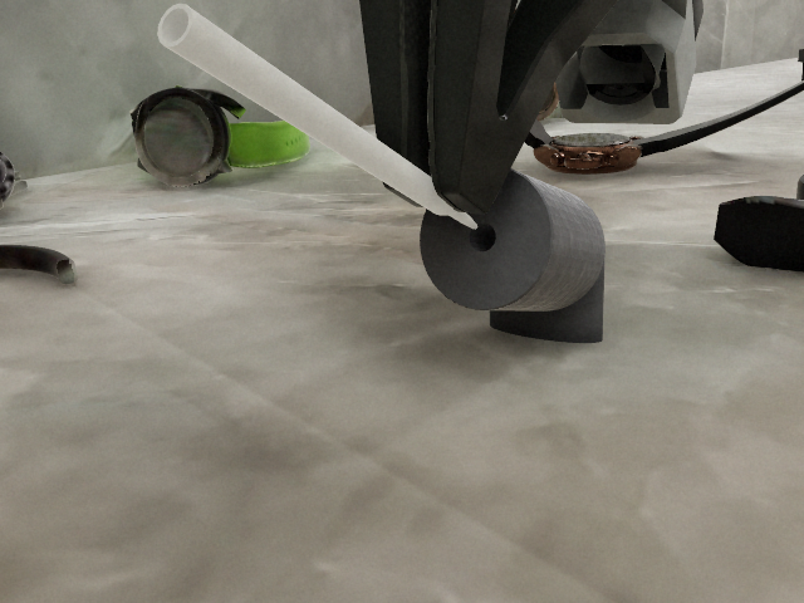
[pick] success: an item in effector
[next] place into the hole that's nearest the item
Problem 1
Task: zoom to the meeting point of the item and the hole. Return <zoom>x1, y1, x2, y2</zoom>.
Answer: <zoom>380, 150, 530, 300</zoom>
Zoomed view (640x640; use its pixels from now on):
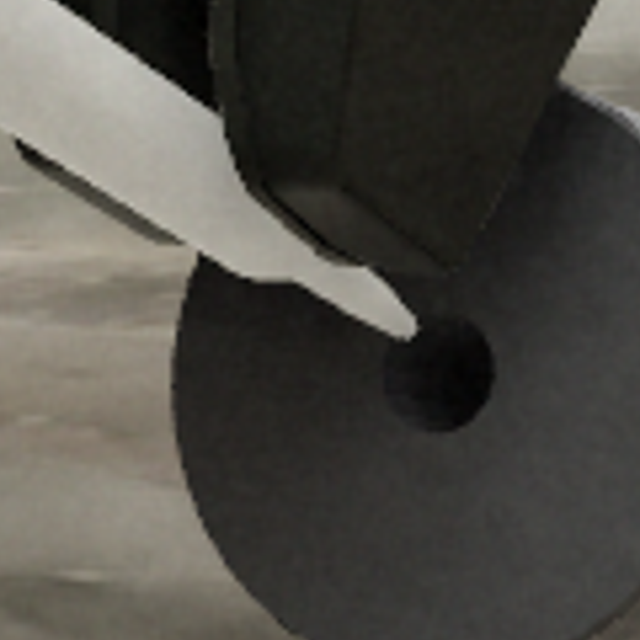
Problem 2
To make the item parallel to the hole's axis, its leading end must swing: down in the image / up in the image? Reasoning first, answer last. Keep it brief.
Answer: Leading end at (409, 328)
30 mm back along its center line: (79, 110)
If it were straight, that would be at (50, 247)
The difference has a component of 140.8 px up in the image
At about 28.58 px/mm, that's 140.8 / 28.58 = 4.9 mm
Its tail end leans asin(4.9 / 30) = 9° that way, so its leading end points down in the image
So: up
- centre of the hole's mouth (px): (437, 372)
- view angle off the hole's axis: 25°
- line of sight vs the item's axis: 28°
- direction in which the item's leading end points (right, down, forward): [0.47, 0.18, 0.87]
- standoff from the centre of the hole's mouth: 2.8 mm
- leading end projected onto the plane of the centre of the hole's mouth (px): (436, 334)
